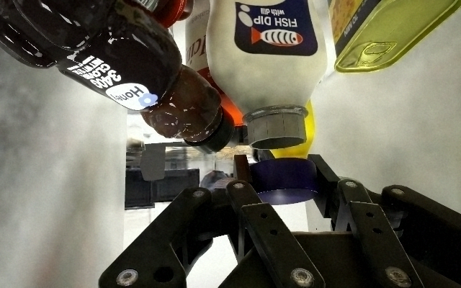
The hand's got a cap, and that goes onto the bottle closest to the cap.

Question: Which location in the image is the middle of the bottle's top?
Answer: (277, 143)

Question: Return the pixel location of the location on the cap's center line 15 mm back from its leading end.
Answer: (281, 194)

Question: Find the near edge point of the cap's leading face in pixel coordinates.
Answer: (278, 156)

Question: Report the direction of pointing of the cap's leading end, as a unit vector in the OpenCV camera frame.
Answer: [-0.02, -0.91, 0.42]

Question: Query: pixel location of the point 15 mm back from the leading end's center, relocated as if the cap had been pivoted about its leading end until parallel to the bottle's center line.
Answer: (282, 195)

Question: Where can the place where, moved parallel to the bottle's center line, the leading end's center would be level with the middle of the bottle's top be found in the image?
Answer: (276, 142)

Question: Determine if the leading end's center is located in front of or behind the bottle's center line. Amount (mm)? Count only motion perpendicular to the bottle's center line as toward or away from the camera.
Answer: Can't tell exactly from this view: somewhere between 14.0 mm in front and 1.0 mm in front. I'd look again from closer, or from another side.

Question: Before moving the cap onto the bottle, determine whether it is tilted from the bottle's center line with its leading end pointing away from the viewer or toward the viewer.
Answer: Away

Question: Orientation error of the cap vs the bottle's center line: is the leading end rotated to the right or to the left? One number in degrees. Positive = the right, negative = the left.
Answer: 0

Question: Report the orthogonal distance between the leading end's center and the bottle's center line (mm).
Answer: 3.0 mm
